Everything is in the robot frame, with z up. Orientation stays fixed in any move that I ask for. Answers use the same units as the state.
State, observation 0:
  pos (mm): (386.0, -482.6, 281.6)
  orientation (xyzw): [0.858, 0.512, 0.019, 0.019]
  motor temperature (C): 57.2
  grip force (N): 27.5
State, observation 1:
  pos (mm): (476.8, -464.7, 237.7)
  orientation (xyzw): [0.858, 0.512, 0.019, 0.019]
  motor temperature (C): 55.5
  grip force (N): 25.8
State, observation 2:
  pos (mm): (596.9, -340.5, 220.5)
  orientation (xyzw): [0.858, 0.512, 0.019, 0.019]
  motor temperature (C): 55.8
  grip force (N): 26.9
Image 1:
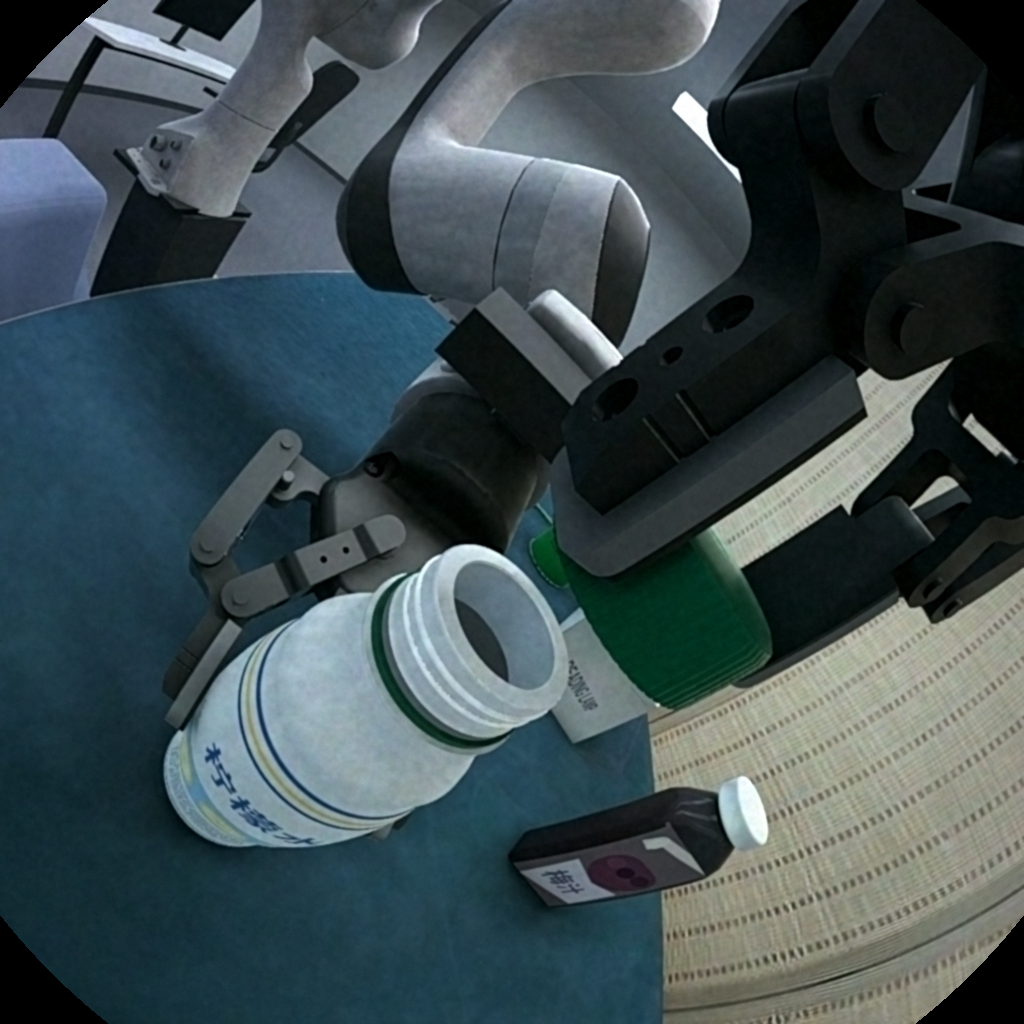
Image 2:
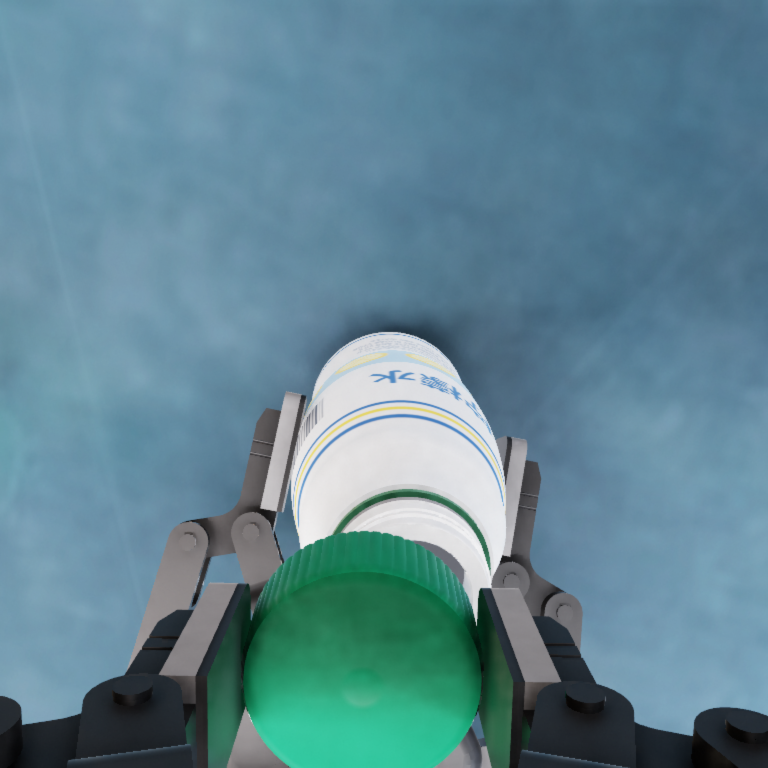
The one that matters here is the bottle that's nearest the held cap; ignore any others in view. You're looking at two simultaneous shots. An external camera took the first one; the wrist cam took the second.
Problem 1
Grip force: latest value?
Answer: 26.9 N

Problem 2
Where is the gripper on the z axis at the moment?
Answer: 220.5 mm
